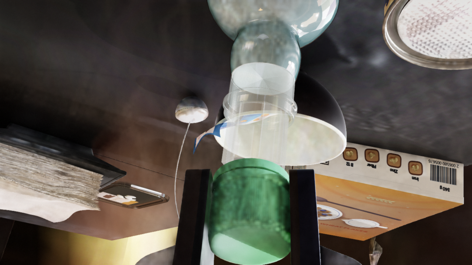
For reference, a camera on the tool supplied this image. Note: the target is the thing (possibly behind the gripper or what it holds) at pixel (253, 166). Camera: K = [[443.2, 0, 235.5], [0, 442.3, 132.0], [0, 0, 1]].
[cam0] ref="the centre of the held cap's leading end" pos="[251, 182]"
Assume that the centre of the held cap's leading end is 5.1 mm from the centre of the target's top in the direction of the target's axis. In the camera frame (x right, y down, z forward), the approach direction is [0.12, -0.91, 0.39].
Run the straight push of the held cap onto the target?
Not yet. Swing the held cap's back end 4.1 degrees to the left and 20.2 degrees away from the viewer, pivoting on its leading end. Then guide it straight on.
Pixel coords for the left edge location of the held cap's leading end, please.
[212, 180]
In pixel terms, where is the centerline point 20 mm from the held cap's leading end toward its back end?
[250, 238]
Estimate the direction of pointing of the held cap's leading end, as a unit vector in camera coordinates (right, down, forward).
[0.04, -0.72, 0.69]
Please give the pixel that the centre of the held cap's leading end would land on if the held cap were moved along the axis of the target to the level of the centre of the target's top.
[253, 167]
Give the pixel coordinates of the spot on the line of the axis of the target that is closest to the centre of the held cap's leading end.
[251, 182]
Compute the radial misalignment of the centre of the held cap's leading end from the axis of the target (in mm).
0.5 mm
